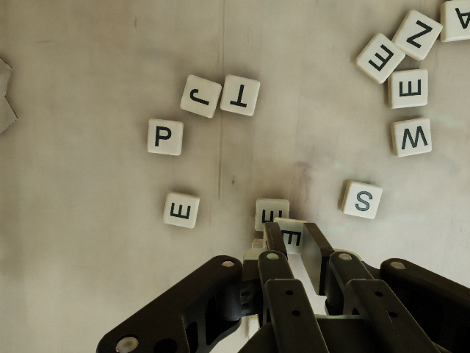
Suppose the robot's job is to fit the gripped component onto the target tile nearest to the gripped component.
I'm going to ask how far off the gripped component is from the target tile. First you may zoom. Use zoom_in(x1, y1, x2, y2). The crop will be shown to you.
zoom_in(210, 170, 320, 280)
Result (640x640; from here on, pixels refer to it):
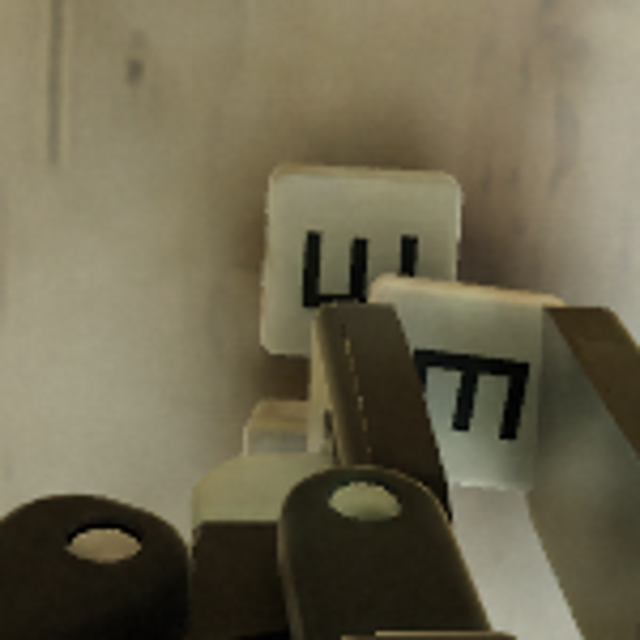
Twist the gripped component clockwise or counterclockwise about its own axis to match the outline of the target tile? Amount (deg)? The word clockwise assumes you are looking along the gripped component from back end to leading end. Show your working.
Across its leading end, its midline runs from (357, 363) to (550, 387)
Matched to the target tile, that would run from (356, 371) to (551, 380)
So it's rolled about 5° clockwise
So: Counterclockwise, 5°
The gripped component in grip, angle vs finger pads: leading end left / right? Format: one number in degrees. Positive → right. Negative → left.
0
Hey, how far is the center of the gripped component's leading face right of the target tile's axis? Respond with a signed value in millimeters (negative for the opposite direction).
5.3
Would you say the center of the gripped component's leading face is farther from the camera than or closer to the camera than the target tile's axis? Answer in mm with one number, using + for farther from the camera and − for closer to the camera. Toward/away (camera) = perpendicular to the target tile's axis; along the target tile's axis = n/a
11.4
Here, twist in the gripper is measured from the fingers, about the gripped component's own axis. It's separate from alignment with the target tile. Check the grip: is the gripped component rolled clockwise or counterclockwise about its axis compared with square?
Clockwise
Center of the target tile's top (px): (361, 270)
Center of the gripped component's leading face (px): (453, 375)
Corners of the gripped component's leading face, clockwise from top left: (372, 271), (567, 295), (533, 478), (342, 454)
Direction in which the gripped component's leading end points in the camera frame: [0.00, -0.19, 0.98]
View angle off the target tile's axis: 18°
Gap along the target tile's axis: 4.7 mm
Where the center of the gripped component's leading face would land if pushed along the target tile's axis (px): (447, 359)
